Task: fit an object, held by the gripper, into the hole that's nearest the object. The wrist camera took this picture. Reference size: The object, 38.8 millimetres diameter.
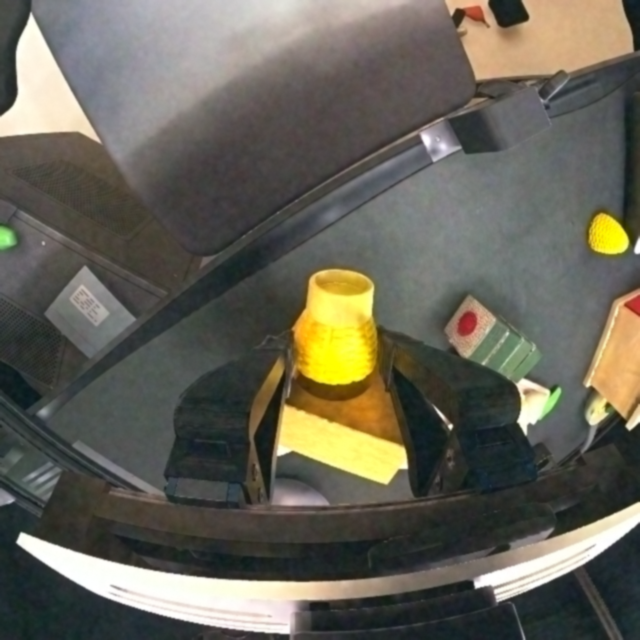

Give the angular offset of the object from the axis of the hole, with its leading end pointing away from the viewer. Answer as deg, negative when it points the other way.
-11

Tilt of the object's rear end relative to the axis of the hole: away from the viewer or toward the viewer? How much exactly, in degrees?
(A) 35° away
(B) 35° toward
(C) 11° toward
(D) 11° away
D

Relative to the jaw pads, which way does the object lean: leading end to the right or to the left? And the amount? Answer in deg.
3° left

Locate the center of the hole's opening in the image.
(333, 365)

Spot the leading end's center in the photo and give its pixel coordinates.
(333, 358)

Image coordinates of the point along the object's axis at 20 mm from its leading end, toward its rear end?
(337, 321)

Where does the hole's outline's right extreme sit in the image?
(375, 371)

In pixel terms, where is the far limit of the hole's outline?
(338, 336)

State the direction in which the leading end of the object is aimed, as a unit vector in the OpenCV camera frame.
[-0.06, 0.85, 0.52]

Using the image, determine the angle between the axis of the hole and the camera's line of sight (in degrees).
40

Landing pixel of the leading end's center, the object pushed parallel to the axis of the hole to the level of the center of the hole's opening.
(332, 365)

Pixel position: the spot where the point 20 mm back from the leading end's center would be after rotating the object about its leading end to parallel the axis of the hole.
(338, 327)

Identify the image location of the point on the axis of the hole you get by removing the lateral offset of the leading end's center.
(334, 358)

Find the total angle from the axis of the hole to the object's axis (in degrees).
11
